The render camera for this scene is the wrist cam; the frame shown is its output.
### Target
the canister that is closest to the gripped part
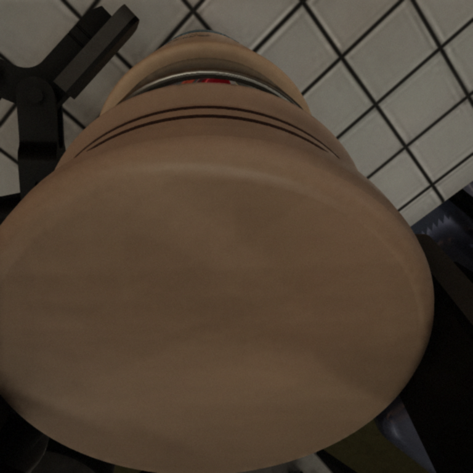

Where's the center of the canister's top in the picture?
(211, 201)

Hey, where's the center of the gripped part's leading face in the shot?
(210, 246)

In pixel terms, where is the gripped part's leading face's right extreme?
(364, 239)

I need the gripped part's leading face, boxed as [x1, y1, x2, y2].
[46, 82, 365, 351]

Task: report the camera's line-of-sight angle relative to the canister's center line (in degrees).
23.9°

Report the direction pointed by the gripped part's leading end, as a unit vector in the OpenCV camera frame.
[-0.06, -0.54, 0.84]

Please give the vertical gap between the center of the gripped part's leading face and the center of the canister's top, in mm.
12.9 mm

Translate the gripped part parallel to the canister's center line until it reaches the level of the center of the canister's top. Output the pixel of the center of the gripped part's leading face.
(209, 218)

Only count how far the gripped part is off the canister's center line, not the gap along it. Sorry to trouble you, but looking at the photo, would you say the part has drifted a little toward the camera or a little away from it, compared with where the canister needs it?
away

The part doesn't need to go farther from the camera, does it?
No, it doesn't.

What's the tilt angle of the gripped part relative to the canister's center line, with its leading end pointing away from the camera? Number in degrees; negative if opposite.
-3.7

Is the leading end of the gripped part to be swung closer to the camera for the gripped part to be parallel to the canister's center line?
No
